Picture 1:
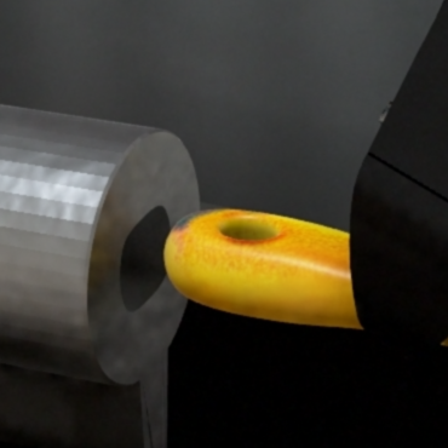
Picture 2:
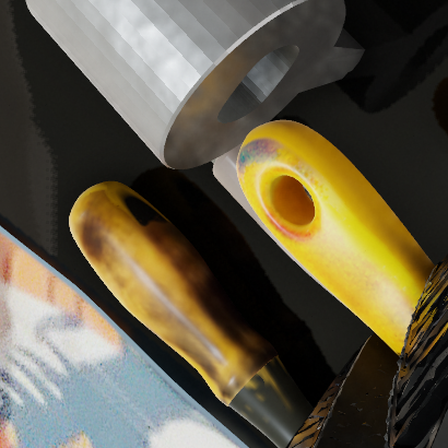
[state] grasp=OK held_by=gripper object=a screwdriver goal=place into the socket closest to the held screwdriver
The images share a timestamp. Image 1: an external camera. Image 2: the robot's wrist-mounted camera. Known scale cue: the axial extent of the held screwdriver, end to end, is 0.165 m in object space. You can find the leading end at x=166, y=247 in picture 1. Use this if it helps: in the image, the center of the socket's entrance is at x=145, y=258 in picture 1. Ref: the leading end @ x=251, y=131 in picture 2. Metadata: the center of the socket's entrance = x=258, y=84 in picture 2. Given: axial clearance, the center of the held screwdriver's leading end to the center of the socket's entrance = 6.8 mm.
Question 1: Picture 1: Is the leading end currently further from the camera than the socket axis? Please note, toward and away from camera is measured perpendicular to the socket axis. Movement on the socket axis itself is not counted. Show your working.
Picture 1: leading end at x=166, y=247, socket at x=145, y=258
Picture 2: leading end at x=251, y=131, socket at x=258, y=84
Let g be the gap along the axis, d the offset away from picture 1's camera, and s the offset downward in picture 1
s ≈ -2.6 mm
In picture 1 it looks 3.2 mm out along the axis: 0.91 g + 0.41 d = 3.2
In picture 2 it looks -7.1 mm across the axis (right is positive): 1.0 d - 0.07 s = -7.1
Solving: g = 6.8 mm, d = -7.3 mm
Answer: no

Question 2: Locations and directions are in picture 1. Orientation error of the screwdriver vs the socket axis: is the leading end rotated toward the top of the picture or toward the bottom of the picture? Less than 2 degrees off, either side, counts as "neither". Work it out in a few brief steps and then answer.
Leading end at x=166, y=247
30 mm back along its center line: x=322, y=277
If it were straight, that would be at x=323, y=274
The difference has a component of 2.9 px toward the bottom of the picture
At about 5.83 px/mm, that's 2.9 / 5.83 = 0.5 mm
Its rear end leans asin(0.5 / 30) = 1° that way, so its leading end points toward the top of the picture
Answer: neither

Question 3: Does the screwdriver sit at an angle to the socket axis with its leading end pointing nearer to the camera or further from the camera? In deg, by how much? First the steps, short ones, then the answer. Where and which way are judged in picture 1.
If it were straight, the screwdriver would be seen about 66° from end-on
It's seen about 66° from end-on
Its rear end leans 66 - 66 = 0°
Answer: 0 degrees

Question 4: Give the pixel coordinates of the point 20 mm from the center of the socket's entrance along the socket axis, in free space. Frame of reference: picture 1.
x=247, y=276

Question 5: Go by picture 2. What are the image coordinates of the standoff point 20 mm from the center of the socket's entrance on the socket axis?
x=327, y=157

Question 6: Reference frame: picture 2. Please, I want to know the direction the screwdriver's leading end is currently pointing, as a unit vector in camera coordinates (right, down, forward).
[-0.68, -0.68, 0.29]

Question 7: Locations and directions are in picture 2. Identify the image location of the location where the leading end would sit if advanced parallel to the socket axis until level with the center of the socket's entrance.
x=228, y=106

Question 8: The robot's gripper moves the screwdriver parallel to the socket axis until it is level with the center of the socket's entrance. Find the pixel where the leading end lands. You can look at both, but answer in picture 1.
x=131, y=241

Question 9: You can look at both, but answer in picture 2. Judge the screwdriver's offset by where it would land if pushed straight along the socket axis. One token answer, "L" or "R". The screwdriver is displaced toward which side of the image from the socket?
L

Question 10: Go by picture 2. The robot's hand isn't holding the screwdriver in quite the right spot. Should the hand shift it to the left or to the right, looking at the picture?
It should shift it to the right.
